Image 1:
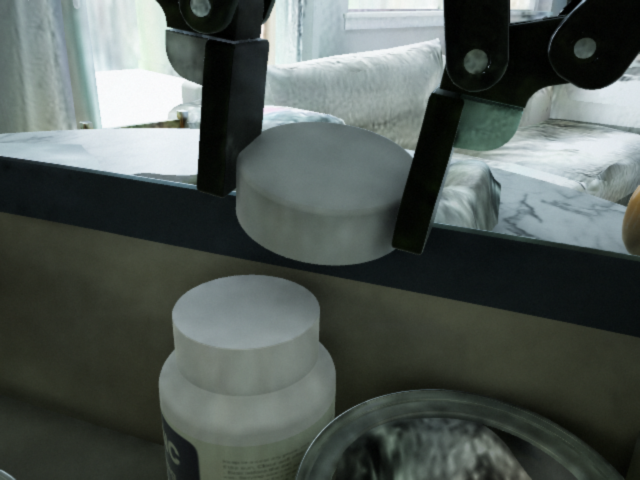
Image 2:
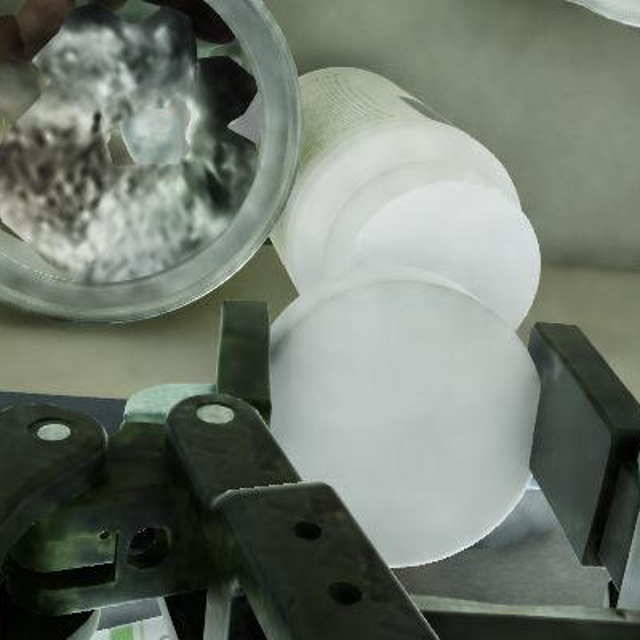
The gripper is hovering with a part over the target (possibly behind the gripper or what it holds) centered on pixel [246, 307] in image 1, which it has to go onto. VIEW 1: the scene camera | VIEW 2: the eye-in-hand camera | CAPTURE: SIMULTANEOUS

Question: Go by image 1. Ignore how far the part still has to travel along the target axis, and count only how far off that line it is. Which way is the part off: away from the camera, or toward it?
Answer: away

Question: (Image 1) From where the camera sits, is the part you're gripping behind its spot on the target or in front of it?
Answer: Behind

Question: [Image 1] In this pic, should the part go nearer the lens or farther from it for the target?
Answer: Nearer

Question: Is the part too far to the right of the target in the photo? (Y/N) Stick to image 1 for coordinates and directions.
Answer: Y

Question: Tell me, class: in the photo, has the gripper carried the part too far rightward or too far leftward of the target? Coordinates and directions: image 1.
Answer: It has carried it too far rightward.

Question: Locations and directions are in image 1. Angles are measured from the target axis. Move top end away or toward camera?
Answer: away

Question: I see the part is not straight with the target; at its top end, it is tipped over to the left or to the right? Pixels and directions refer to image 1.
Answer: It is tipped to the right.
